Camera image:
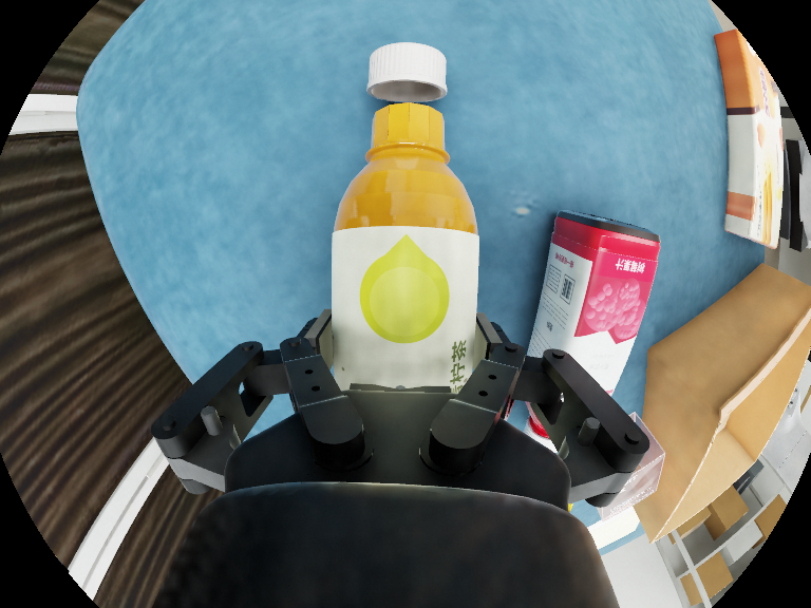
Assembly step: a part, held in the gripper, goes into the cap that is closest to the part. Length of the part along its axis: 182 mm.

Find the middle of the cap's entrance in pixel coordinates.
[406, 92]
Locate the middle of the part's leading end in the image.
[408, 120]
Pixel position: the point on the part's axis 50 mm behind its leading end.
[406, 215]
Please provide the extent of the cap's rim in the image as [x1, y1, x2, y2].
[371, 81, 441, 101]
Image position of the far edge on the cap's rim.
[406, 101]
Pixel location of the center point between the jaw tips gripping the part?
[403, 328]
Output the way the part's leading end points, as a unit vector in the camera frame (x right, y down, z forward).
[0.02, -0.99, -0.13]
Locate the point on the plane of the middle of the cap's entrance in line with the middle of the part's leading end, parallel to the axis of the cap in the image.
[409, 88]
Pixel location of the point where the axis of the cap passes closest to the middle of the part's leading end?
[405, 123]
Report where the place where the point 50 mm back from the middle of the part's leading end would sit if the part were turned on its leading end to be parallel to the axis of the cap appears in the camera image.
[405, 216]
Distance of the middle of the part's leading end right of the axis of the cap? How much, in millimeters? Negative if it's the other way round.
+1.3
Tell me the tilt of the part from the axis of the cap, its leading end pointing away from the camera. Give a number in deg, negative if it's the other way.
+15
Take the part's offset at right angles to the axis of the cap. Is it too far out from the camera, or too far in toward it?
Too far in toward the camera, 7.1 mm.
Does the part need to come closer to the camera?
No.
